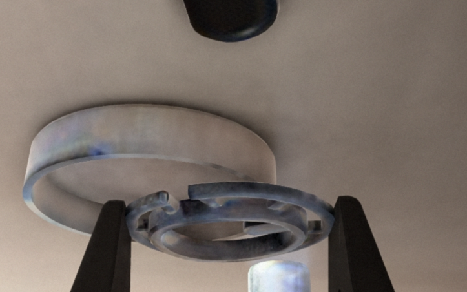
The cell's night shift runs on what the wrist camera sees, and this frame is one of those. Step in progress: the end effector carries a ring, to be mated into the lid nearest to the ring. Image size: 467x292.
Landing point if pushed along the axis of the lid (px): (225, 200)

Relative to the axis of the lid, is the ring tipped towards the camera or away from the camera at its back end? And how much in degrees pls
1° away
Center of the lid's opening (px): (151, 206)

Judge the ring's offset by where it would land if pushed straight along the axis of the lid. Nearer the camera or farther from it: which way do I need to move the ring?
Farther from it.
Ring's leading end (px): (225, 217)
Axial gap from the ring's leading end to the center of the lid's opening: 3 mm

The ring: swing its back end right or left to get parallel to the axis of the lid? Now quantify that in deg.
1° left
